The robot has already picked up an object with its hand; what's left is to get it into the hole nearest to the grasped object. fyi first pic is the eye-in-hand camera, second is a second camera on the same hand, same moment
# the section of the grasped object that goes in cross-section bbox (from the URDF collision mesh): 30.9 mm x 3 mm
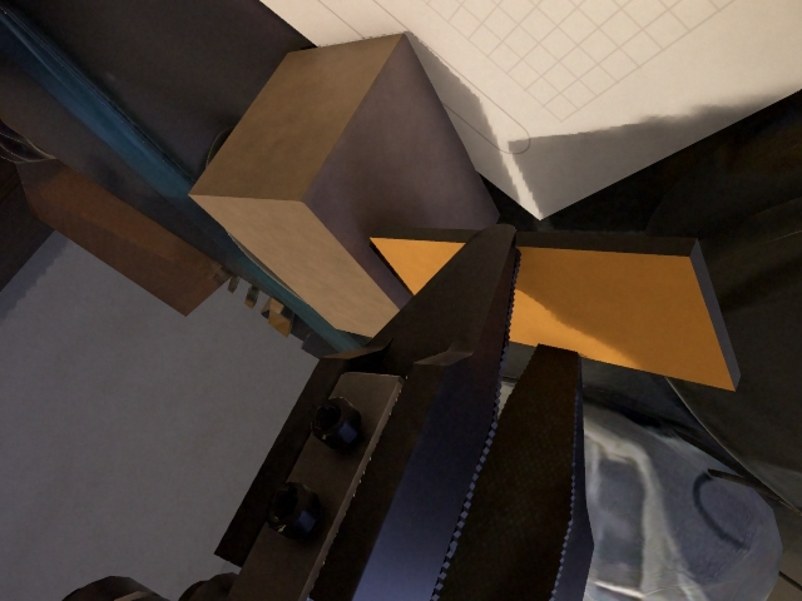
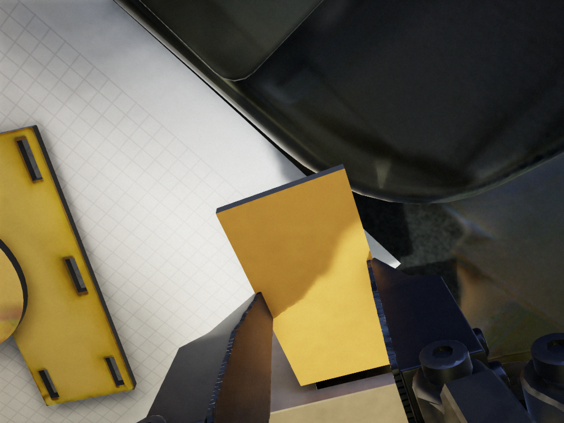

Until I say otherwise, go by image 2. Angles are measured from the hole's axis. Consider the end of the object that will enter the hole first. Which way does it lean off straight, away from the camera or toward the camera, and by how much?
Away from the camera, 4°
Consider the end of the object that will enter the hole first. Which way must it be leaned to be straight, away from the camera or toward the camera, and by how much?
Toward the camera, 4°
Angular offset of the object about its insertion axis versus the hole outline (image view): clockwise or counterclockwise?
clockwise
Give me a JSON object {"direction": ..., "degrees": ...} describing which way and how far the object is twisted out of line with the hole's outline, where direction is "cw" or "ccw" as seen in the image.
{"direction": "cw", "degrees": 4}
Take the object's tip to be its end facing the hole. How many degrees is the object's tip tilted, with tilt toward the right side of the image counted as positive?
7°
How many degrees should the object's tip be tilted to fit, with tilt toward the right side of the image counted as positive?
-7°
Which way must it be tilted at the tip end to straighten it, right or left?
left
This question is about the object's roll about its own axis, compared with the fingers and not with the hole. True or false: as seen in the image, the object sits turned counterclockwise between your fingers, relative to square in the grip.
True
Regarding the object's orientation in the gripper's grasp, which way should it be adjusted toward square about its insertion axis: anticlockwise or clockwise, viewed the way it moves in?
Clockwise
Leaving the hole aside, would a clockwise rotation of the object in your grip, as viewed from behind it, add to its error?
No
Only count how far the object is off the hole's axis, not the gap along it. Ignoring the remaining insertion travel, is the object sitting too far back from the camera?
No.
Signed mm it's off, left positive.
4 mm
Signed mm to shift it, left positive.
-4 mm
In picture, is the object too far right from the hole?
No
